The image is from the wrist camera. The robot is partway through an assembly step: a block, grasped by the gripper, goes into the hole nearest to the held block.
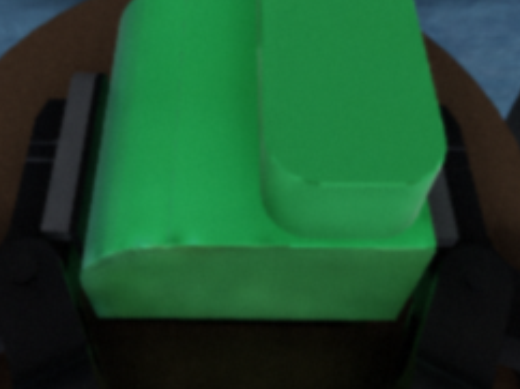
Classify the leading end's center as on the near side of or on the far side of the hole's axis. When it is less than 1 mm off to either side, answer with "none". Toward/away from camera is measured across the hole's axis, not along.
none
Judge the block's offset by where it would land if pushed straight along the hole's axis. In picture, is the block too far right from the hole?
Yes
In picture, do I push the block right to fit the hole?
No
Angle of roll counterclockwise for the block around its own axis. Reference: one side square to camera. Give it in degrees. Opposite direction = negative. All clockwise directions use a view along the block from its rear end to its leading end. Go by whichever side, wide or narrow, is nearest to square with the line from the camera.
1.4
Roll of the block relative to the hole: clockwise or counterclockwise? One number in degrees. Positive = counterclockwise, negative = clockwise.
0.8
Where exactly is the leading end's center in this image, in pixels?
(244, 183)
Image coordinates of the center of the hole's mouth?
(222, 187)
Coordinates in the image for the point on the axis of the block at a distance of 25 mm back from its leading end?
(246, 126)
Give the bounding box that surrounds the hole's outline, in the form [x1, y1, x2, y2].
[69, 79, 367, 328]
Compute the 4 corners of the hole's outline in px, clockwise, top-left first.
(110, 79), (341, 82), (367, 328), (69, 320)
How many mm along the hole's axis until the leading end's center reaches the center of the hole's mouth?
2.1 mm
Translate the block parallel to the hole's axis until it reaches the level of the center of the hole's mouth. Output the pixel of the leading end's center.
(244, 187)
